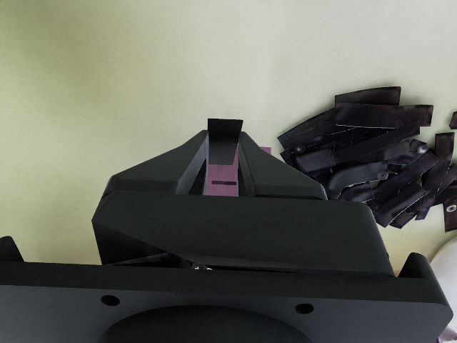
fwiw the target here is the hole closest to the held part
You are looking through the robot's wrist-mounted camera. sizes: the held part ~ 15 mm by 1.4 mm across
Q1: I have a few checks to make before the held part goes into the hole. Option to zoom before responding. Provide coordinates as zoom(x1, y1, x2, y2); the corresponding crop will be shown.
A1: zoom(140, 70, 280, 210)
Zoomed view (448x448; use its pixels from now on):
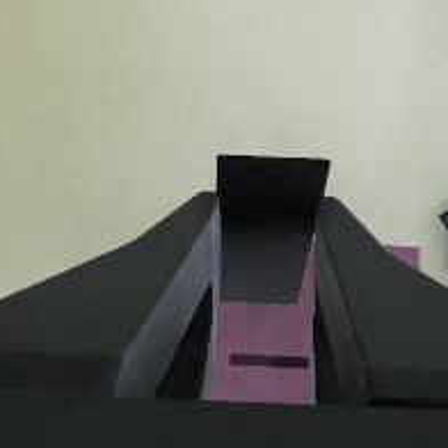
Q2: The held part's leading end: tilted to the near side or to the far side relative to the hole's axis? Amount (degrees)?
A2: Far side, 8°
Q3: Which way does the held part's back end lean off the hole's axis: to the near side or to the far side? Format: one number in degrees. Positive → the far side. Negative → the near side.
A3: -8
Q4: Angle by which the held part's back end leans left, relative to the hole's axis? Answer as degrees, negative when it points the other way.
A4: -1
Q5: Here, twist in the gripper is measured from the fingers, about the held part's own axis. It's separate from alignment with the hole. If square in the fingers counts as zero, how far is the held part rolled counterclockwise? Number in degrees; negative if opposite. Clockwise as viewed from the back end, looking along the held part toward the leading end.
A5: 1
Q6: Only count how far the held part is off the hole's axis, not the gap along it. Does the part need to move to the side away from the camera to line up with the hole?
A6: Yes
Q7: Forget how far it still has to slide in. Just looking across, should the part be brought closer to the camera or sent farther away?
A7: farther away
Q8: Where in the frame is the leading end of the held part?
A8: [256, 300]
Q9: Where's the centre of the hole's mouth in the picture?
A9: [269, 361]
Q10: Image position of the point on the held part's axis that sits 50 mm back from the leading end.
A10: [270, 185]
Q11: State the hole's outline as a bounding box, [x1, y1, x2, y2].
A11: [229, 353, 309, 368]
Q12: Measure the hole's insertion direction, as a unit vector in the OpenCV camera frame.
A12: [-0.06, 0.43, 0.90]
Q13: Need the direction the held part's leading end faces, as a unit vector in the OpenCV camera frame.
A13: [-0.06, 0.30, 0.95]
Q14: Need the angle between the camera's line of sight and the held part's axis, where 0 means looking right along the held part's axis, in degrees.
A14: 19°
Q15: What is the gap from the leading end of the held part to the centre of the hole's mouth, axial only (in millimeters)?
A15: 30.2 mm
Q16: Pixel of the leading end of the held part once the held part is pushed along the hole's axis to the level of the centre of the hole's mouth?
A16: [250, 367]
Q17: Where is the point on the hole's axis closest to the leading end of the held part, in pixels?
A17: [277, 293]
